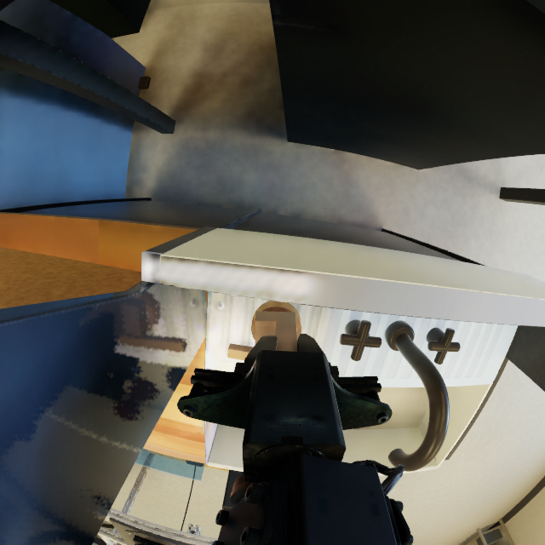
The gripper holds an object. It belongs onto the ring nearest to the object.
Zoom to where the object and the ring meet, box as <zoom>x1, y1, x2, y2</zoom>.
<zoom>220, 270, 320, 370</zoom>
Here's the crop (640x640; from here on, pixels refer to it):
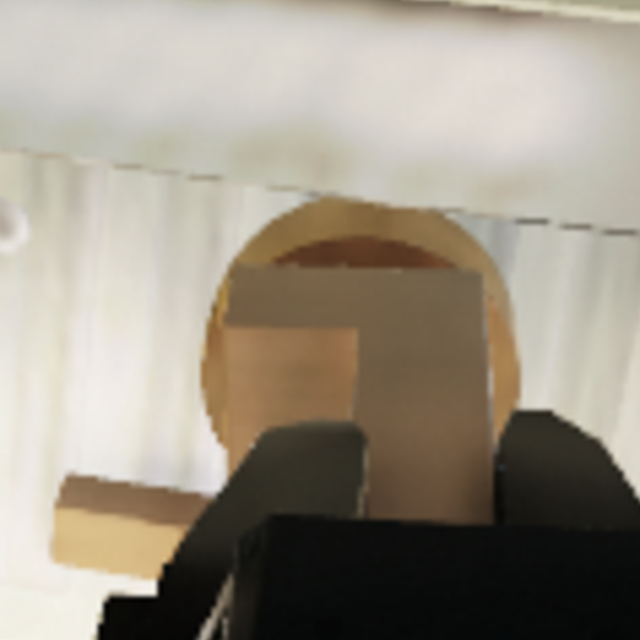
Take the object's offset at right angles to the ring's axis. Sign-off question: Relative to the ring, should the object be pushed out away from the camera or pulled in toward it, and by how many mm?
Out away from the camera, 3 mm
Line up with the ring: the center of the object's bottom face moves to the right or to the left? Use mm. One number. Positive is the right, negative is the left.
1
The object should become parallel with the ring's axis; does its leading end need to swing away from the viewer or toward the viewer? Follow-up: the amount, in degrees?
Away, 5°
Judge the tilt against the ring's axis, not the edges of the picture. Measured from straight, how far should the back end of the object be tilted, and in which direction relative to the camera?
5°, toward the camera
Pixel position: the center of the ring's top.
(360, 385)
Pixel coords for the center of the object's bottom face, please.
(356, 367)
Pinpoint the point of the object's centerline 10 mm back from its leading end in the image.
(354, 412)
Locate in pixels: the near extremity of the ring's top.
(368, 234)
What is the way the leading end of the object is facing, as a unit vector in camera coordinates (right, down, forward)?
[0.04, -0.34, 0.94]
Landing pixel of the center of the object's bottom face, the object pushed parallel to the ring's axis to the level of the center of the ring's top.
(357, 359)
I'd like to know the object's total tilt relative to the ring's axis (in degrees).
5°
